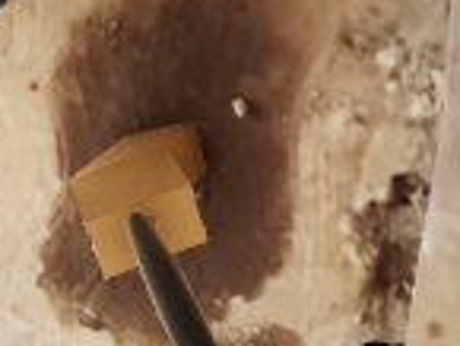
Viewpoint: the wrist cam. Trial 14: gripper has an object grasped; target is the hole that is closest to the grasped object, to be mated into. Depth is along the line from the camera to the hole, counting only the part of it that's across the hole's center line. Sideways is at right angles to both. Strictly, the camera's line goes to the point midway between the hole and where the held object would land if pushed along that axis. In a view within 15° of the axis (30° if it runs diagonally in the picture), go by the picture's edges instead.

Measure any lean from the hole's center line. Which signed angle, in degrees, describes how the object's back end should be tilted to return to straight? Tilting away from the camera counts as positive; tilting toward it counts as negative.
-4°
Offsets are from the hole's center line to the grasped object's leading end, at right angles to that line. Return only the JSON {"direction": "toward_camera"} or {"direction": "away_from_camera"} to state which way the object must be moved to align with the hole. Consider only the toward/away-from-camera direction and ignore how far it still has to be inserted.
{"direction": "away_from_camera"}
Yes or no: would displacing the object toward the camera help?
No
